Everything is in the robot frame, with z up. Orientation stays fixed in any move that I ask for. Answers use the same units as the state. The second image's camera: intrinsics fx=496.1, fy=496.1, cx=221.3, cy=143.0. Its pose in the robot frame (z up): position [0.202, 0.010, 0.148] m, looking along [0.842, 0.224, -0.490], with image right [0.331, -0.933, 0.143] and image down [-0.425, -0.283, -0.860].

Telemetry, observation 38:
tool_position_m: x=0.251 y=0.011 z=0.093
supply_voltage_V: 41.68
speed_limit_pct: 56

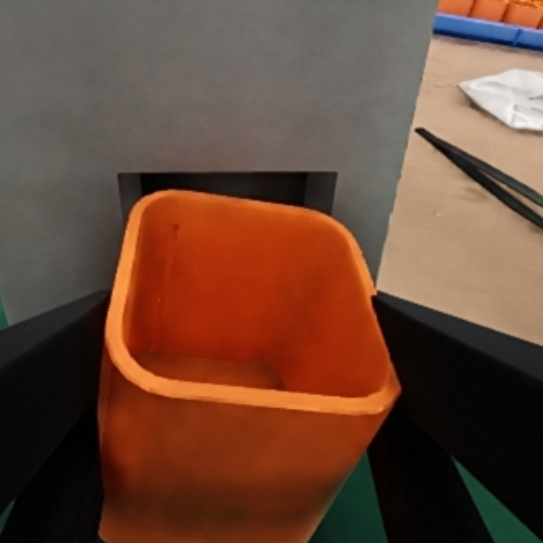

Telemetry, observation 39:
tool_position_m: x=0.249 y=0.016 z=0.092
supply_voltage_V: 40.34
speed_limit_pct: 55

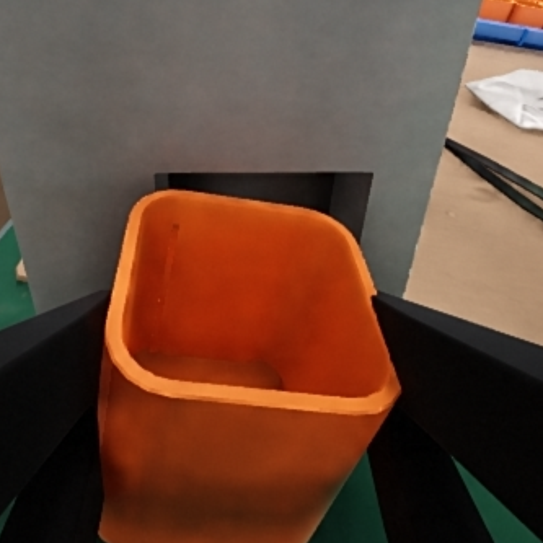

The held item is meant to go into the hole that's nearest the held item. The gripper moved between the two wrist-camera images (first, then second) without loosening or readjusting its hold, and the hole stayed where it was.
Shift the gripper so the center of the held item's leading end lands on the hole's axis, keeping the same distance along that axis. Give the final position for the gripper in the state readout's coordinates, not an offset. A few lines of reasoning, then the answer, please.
Now at x=0.249 y=0.016 z=0.092
Move by x=0.002 y=-0.006 z=0.003
x: 0.249 + 0.002 = 0.251
y: 0.016 - 0.006 = 0.010
z: 0.092 + 0.003 = 0.095
So: x=0.251 y=0.010 z=0.095
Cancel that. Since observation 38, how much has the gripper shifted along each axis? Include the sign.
x=-0.002 y=0.005 z=-0.001
